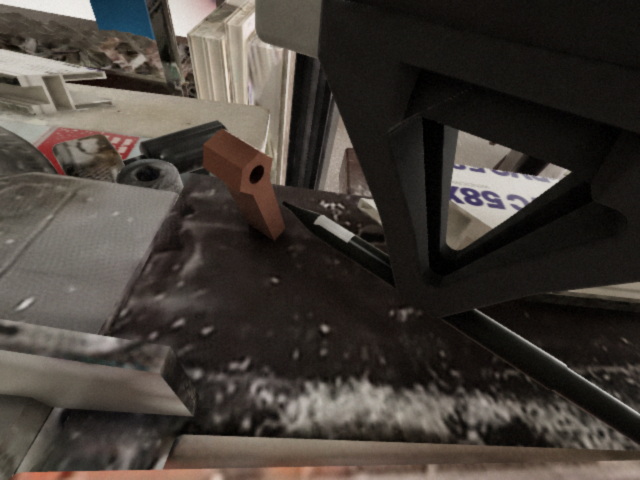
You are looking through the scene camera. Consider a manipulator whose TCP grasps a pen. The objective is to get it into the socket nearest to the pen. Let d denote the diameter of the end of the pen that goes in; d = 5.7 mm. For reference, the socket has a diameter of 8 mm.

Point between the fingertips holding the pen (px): [423, 294]
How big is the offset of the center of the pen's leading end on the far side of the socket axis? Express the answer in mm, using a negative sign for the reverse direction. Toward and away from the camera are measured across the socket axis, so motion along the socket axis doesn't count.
8.8
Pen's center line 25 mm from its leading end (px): [332, 234]
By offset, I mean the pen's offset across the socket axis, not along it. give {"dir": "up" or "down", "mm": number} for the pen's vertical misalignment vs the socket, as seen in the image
{"dir": "down", "mm": 3.7}
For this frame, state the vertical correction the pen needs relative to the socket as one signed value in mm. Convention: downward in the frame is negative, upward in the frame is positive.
+3.7 mm
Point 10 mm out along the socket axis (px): [276, 186]
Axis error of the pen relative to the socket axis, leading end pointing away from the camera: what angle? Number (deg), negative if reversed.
4
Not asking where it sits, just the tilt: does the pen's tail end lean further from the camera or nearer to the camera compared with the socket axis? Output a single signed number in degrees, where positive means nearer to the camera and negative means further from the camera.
4
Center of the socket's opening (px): [256, 174]
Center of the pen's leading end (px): [283, 202]
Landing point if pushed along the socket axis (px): [262, 189]
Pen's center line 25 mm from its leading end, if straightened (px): [333, 235]
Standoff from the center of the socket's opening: 11.7 mm
